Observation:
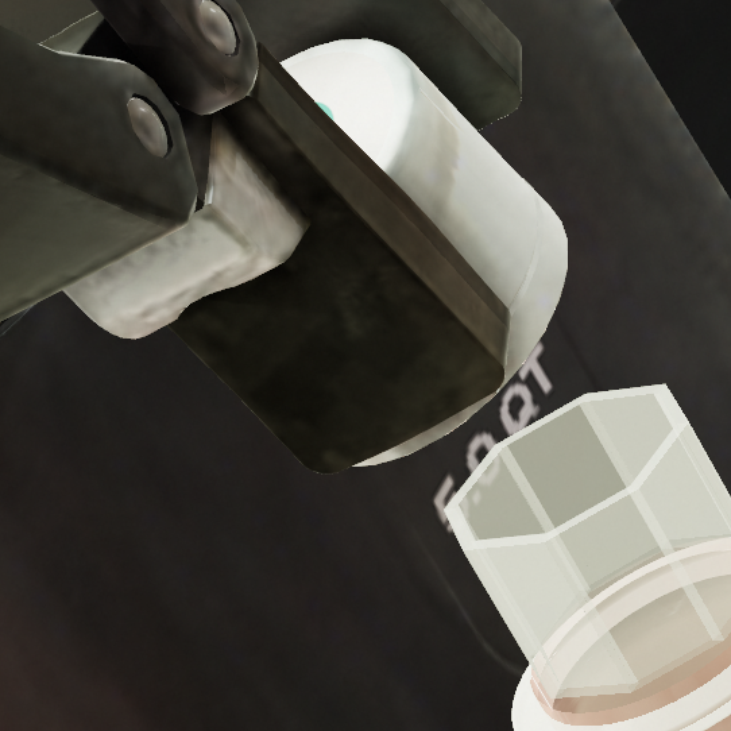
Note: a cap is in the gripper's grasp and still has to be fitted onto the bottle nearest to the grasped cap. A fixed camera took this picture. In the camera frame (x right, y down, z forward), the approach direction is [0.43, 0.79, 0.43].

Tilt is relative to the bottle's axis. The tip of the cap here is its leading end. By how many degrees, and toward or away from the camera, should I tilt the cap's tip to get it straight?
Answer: 10.2 degrees, toward the camera.
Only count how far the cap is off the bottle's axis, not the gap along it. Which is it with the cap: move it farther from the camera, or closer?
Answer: Move it farther from the camera, 4.2 mm.
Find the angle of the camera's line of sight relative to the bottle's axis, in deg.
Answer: 64.9°
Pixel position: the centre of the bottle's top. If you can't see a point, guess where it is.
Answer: x=566, y=465
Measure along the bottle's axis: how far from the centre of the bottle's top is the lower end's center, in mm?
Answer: 20.2 mm
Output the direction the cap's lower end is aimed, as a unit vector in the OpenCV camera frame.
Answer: [0.54, 0.61, 0.58]
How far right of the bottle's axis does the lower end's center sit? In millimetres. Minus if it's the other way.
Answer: -4.5
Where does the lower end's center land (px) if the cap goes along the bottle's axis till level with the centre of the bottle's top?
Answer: x=533, y=507
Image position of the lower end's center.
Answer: x=430, y=329
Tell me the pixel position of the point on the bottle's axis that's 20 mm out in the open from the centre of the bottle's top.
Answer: x=465, y=290
